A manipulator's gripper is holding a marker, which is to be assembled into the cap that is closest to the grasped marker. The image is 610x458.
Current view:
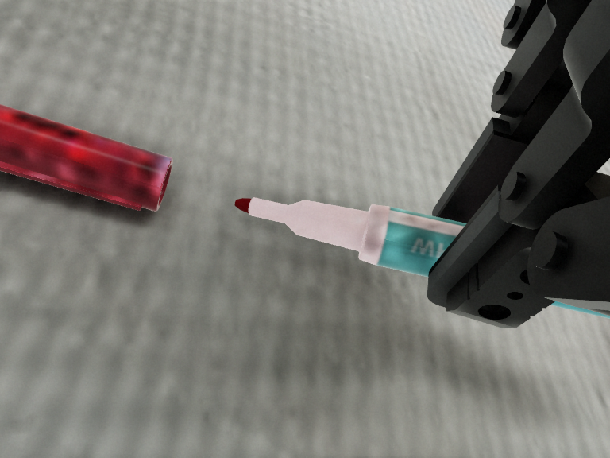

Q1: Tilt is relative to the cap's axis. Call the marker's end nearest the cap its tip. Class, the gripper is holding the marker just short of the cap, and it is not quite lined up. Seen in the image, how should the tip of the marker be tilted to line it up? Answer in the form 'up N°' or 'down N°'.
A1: up 4°
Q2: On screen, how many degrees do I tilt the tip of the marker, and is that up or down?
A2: 4°, up
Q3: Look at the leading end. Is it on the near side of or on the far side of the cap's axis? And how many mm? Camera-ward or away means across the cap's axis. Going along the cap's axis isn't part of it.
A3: Hard to tell from this view: somewhere between 8.0 mm to the near side and 7.0 mm to the far side. A closer look or another angle would help.
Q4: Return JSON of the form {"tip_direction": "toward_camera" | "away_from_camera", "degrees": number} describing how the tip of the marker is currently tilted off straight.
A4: {"tip_direction": "away_from_camera", "degrees": 21}
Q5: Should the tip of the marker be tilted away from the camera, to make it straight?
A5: No
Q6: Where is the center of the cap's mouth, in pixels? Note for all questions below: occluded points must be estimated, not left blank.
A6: (165, 185)
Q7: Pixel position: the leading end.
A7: (235, 202)
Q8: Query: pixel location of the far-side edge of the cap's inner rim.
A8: (166, 185)
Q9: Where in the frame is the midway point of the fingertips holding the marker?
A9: (476, 252)
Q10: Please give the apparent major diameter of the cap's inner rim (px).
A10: 42
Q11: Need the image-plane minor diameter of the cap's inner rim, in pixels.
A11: 3
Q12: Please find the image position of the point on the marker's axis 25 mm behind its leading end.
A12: (321, 222)
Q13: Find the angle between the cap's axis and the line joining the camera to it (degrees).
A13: 86
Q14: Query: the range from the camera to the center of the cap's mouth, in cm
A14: 12.2 cm
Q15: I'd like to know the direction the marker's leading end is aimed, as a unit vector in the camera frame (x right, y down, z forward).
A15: [-0.97, -0.22, 0.10]
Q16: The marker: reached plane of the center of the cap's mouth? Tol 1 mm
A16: No
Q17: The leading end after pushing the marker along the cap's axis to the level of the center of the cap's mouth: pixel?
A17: (165, 180)
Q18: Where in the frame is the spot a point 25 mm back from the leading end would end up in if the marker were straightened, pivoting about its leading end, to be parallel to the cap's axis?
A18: (316, 227)
